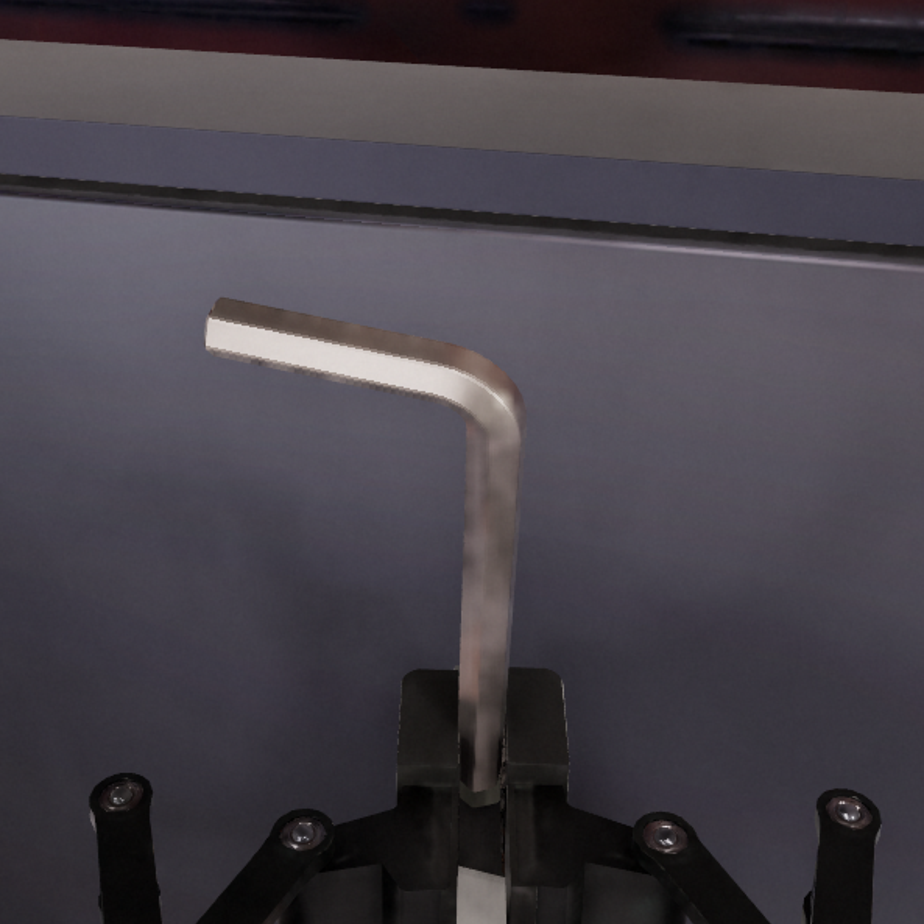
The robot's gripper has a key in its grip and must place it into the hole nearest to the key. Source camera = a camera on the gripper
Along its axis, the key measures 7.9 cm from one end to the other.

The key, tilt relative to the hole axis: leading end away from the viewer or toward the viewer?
Away

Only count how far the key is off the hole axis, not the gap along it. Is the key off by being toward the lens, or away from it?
Toward the lens, 5.3 mm.

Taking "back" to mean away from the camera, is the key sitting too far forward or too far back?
too far forward

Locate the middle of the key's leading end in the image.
[478, 771]

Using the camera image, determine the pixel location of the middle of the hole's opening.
[479, 786]

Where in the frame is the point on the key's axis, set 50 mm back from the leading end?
[490, 548]

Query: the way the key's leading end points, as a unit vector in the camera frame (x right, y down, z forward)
[-0.01, 0.77, 0.64]

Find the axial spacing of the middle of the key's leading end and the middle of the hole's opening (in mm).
9.2 mm

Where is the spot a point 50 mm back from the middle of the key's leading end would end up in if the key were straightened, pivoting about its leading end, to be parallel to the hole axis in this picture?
[487, 469]
